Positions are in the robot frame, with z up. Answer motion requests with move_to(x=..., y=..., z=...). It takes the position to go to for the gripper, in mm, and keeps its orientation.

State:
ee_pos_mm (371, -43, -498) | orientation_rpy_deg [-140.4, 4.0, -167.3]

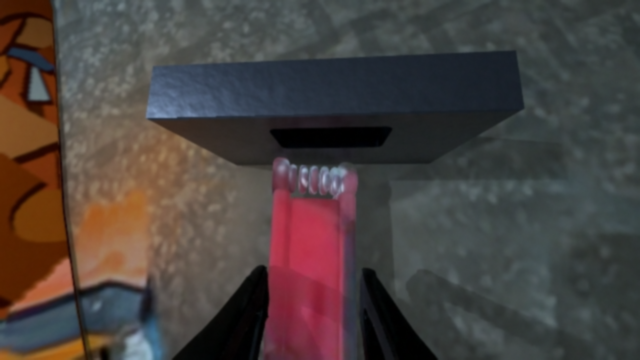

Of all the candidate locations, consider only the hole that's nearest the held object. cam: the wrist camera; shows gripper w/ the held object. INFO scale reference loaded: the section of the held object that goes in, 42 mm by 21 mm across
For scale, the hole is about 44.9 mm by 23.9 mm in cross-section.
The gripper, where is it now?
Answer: (371, -43, -498)

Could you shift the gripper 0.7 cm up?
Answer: move_to(x=371, y=-43, z=-491)
